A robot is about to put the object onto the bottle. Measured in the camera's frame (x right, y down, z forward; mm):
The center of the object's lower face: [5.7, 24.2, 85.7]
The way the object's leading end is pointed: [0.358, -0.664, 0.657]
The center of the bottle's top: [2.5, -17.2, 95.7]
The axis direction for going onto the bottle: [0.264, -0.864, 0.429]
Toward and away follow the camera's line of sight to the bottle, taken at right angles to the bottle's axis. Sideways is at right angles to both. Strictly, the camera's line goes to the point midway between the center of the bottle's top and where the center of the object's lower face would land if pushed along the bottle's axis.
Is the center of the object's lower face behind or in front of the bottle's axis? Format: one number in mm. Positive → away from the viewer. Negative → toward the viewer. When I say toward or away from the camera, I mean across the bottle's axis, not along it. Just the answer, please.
8.4
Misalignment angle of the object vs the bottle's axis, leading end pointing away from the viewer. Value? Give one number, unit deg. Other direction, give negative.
17
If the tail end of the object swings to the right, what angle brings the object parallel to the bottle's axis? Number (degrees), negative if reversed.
8
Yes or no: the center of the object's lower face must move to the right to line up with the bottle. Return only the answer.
No
